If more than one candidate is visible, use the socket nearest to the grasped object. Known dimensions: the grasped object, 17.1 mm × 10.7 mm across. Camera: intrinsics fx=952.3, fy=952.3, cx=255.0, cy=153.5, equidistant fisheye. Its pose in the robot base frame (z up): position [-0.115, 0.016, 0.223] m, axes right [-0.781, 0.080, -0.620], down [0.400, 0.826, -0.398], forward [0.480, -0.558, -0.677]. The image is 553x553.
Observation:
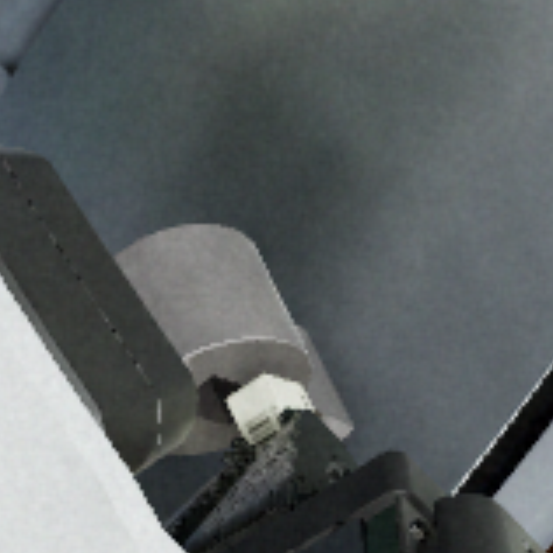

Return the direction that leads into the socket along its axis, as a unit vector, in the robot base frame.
[0.34, -0.94, 0.00]
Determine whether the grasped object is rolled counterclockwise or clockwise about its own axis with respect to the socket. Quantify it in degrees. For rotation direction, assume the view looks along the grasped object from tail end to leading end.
clockwise, 5.9°
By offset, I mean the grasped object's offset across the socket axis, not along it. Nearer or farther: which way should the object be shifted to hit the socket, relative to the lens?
Farther
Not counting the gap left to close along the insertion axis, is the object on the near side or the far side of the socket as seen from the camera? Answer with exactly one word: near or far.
near
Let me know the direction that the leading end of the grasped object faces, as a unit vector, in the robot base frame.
[0.30, -0.94, 0.16]
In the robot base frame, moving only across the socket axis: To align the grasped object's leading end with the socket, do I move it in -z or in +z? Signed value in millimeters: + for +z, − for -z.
0.8
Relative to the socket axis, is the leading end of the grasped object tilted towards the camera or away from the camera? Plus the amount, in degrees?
towards, 9.2°
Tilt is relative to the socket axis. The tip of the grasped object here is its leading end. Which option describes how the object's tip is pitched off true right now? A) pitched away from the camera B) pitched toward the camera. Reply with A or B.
B
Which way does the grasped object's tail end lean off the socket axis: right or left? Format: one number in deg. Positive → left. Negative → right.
-2.6
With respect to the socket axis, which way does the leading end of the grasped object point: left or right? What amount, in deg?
left, 2.6°
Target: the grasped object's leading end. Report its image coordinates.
(263, 391)
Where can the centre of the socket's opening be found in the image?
(221, 401)
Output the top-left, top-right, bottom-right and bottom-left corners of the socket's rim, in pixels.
(171, 408), (212, 375), (269, 394), (229, 426)
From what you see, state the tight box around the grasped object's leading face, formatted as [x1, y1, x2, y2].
[224, 371, 300, 408]
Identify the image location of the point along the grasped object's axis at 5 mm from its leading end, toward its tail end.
(273, 410)
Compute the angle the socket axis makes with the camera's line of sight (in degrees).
59.3°
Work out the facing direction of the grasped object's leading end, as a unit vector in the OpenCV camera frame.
[-0.41, -0.72, 0.56]
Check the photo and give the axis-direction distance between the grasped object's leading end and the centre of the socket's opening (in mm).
4.2 mm
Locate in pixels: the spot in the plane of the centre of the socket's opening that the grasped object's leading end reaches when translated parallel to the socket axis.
(256, 375)
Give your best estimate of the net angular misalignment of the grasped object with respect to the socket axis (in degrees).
9.6°
